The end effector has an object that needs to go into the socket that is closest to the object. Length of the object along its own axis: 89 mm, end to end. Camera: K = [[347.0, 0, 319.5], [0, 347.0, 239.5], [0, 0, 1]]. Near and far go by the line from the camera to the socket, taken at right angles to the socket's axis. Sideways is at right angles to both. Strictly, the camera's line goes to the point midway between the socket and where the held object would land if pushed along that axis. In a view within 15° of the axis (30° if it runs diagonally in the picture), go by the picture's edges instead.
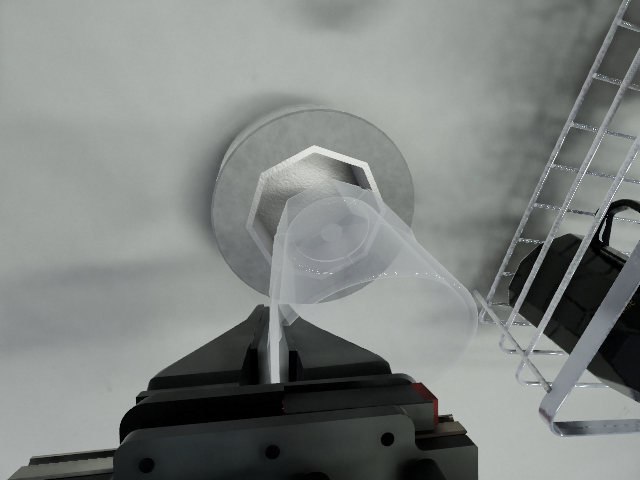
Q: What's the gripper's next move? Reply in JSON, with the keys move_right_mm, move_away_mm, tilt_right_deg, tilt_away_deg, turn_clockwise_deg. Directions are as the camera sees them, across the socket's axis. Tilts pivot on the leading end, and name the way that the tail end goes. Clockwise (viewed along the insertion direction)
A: {"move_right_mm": -3.3, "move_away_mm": -7.1, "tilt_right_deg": 6, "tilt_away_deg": -10, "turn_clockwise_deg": 0}
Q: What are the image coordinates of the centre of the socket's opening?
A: (318, 218)
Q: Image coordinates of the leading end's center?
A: (330, 229)
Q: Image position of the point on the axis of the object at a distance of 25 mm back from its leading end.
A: (339, 254)
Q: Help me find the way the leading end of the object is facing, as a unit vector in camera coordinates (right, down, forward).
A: [-0.17, -0.58, 0.80]
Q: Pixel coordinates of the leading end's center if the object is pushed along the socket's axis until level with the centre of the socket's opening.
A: (328, 225)
